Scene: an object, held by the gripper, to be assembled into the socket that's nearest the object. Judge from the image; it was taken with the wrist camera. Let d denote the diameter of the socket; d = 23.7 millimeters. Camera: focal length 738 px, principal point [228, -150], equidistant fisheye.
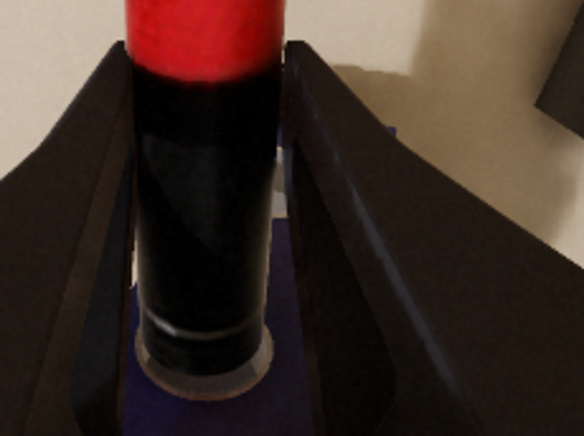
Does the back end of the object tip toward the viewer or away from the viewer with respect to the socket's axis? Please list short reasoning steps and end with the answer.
Leading end at [201, 336]
50 mm back along its center line: [202, 128]
If it were straight, that would be at [222, 145]
The difference has a component of 16.4 px away from the viewer
At about 4.18 px/mm, that's 16.4 / 4.18 = 3.9 mm
Its back end leans asin(3.9 / 50) = 4° that way, so its leading end points toward the viewer
So: away

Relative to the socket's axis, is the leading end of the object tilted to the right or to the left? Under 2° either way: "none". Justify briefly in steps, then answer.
Leading end at [201, 336]
50 mm back along its center line: [202, 128]
If it were straight, that would be at [222, 145]
The difference has a component of 21.8 px to the left
At about 6.74 px/mm, that's 21.8 / 6.74 = 3.2 mm
Its back end leans asin(3.2 / 50) = 4° that way, so its leading end points to the right
So: right
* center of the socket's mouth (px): [204, 344]
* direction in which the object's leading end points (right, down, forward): [-0.02, 0.98, 0.22]
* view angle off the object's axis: 40°
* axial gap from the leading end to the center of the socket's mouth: 2.8 mm
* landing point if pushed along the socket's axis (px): [200, 344]
